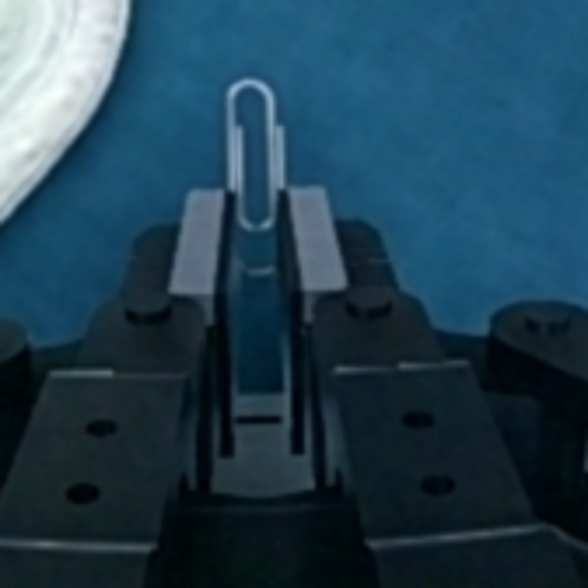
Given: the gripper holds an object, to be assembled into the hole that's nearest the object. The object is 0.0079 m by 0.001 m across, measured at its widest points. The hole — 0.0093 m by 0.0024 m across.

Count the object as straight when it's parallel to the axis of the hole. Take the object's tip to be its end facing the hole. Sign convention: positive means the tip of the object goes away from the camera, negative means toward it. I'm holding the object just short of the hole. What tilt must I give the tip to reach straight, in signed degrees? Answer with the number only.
12
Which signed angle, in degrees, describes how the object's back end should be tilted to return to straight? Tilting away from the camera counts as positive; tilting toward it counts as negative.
-12°
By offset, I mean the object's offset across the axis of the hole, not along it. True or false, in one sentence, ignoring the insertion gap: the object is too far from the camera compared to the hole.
True, it is too far from the camera.
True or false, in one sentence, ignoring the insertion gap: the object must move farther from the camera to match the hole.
False, it must not move farther from the camera.
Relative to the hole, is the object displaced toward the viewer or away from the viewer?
Away from the viewer
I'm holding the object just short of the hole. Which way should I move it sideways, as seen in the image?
Left.
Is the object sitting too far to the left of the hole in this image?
No
